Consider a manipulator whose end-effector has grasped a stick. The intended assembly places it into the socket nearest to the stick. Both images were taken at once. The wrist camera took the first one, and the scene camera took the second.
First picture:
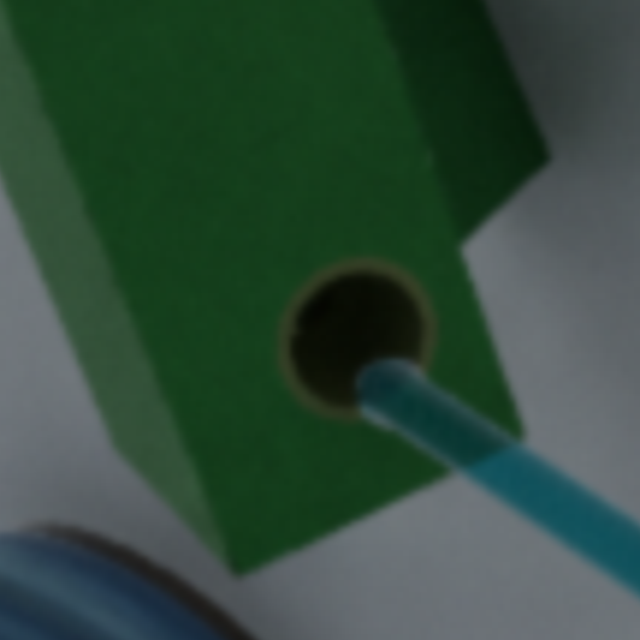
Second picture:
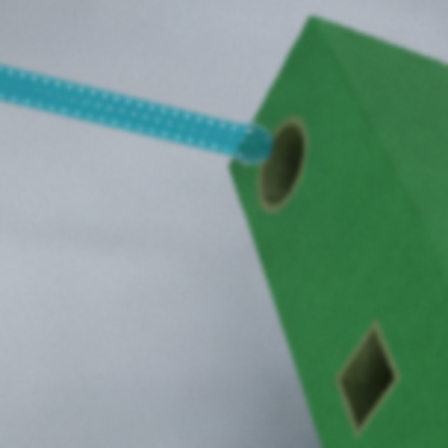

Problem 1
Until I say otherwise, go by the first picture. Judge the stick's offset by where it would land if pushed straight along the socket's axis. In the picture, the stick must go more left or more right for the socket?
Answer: More left

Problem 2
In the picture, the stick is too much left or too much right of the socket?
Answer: Too much right

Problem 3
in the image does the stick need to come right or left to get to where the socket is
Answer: left

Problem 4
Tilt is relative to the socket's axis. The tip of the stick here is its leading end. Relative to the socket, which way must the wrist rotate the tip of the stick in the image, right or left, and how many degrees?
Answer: Right, 3 degrees

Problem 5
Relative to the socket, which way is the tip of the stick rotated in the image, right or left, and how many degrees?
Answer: Left, 3 degrees

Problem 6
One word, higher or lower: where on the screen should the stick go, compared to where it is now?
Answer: higher

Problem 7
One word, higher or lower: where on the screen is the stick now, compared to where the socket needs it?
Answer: lower
